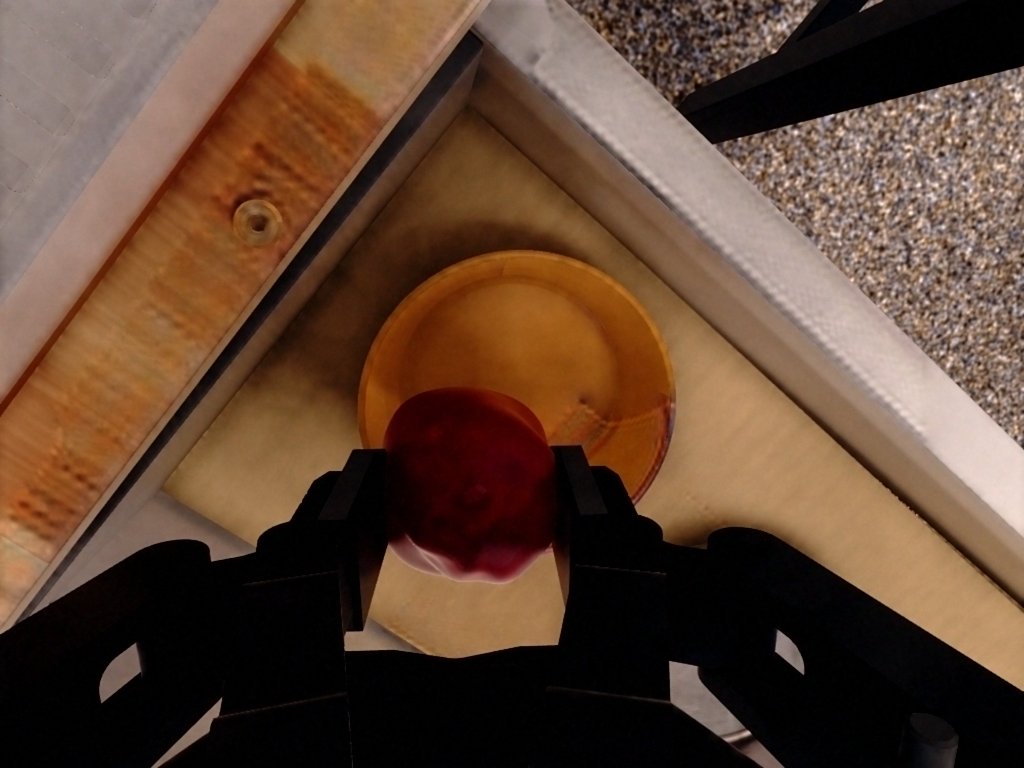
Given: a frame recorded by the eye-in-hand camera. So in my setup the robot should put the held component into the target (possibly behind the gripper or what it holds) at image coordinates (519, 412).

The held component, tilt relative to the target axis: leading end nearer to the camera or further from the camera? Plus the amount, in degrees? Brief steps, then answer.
If it were straight, the held component would be seen about 20° from end-on
It's seen about 21° from end-on
Its back end leans 21 - 20 = 1° further from the camera, so its leading end points nearer to the camera
Final answer: 1° nearer
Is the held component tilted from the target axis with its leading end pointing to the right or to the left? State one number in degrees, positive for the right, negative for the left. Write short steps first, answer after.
Leading end at (463, 462)
30 mm back along its center line: (480, 511)
If it were straight, that would be at (468, 511)
The difference has a component of 11.5 px to the right
At about 4.84 px/mm, that's 11.5 / 4.84 = 2.4 mm
Its back end leans asin(2.4 / 30) = 5° that way, so its leading end points to the left
Final answer: -5
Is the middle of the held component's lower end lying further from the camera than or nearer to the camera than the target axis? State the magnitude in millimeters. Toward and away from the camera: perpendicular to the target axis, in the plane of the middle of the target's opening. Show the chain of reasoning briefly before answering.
Leading end at (463, 462), target at (519, 412)
Gap along the axis ≈ 7.6 mm
Pushed straight in, it lands at (462, 452)
Its miss has a component of 25.2 px further from the camera
Scale that way ≈ 3.69 px/mm
Offset = 25.2 / 3.69 = 6.8 mm
Final answer: 6.8 mm further
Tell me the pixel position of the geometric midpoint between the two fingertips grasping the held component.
(468, 498)
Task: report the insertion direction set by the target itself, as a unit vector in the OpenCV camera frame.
[-0.10, -0.24, 0.97]
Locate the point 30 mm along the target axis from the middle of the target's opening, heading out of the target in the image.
(535, 451)
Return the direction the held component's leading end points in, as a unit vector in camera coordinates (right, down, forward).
[-0.18, -0.24, 0.96]
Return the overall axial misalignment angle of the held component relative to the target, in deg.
5
